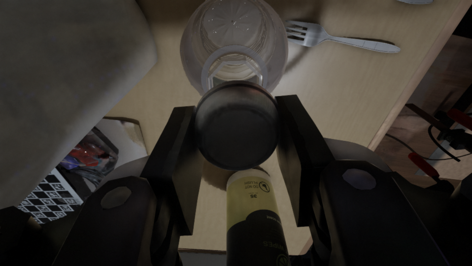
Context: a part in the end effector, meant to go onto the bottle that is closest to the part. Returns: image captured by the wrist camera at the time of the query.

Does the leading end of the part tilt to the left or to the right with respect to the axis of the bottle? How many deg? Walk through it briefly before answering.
Leading end at [236, 121]
10 mm back along its center line: [237, 138]
If it were straight, that would be at [237, 138]
The difference has a component of 0.3 px to the right
At about 3.23 px/mm, that's 0.3 / 3.23 = 0.1 mm
Its rear end leans asin(0.1 / 10) = 1° that way, so its leading end points to the left
Answer: Left, 1°

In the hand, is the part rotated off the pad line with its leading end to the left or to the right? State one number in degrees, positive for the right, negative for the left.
-1

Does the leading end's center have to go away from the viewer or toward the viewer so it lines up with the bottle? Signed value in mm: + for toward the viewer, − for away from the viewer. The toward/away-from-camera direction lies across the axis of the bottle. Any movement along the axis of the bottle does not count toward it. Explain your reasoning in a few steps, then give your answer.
Leading end at [236, 121], bottle at [235, 87]
Gap along the axis ≈ 24.4 mm
Pushed straight on, it lands at [235, 92]
Its miss has a component of 5.0 px away from the viewer
Scale that way ≈ 2.15 px/mm
Offset = 5.0 / 2.15 = 2.3 mm
Answer: +2.3

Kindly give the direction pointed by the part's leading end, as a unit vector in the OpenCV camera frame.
[-0.04, -0.54, 0.84]

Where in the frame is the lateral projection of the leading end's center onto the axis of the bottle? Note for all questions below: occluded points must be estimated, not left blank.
[237, 116]
